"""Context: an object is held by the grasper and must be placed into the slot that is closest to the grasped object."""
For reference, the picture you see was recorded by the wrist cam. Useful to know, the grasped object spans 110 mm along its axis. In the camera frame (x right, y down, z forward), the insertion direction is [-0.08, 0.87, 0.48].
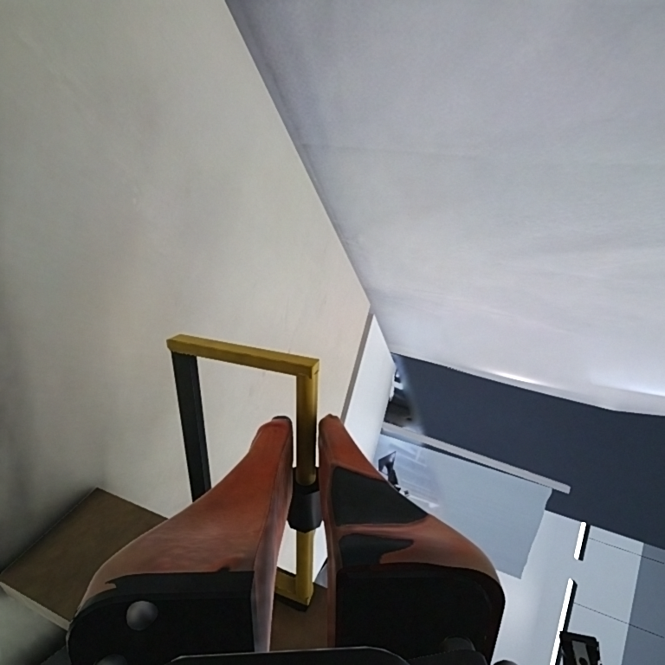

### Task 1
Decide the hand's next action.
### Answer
Tilt the object's rear end 8° toward the camera, pivoting on its leading end. Move the object 2.1 mm away from the camera. Then guide it straight in.
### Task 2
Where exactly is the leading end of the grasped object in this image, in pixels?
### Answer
[253, 575]
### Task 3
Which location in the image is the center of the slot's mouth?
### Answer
[251, 576]
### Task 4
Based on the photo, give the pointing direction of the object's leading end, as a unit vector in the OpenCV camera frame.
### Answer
[-0.04, 0.93, 0.35]
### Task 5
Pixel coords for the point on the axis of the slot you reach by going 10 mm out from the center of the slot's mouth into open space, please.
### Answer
[250, 564]
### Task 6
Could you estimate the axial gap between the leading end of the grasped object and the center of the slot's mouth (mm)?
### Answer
4.1 mm
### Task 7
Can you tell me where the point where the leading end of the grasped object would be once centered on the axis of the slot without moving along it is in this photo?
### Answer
[251, 571]
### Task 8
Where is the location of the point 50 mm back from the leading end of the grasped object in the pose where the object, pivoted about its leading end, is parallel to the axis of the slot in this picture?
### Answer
[248, 505]
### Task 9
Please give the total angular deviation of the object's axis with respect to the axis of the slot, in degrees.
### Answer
8°
